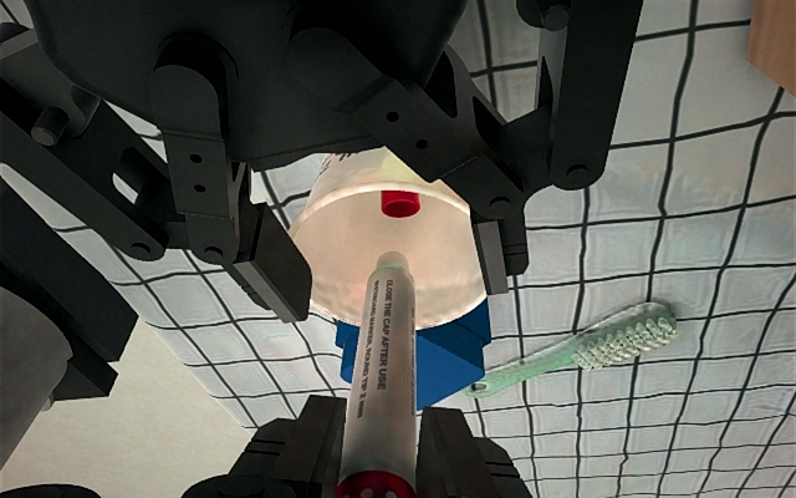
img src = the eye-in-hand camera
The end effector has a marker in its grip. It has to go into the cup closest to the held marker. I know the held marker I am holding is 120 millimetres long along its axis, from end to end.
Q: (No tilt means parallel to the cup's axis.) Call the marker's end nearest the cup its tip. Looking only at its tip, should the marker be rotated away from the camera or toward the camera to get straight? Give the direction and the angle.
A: Toward the camera, 20°
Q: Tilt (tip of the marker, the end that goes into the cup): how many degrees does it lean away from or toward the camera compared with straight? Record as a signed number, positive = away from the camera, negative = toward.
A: 20°
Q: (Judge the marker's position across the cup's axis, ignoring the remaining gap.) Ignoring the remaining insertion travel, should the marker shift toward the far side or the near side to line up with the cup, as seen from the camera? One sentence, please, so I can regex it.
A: It should shift toward the far side.
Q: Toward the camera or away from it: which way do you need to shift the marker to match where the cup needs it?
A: Away
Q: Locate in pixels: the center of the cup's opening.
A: [392, 268]
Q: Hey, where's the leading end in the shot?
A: [392, 265]
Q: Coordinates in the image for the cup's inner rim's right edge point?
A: [493, 273]
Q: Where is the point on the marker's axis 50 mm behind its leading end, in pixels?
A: [386, 354]
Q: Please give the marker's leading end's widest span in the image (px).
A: 34 px
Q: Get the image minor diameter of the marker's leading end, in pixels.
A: 30 px
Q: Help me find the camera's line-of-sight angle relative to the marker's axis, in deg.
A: 27°
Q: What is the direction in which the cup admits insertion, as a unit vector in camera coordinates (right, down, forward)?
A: [0.03, -0.72, 0.70]
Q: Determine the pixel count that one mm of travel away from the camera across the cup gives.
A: 1.9
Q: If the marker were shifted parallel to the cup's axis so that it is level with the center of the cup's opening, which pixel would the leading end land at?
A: [393, 258]
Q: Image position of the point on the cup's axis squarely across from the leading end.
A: [391, 274]
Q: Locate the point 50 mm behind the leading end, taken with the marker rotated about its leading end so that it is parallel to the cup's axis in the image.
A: [385, 400]
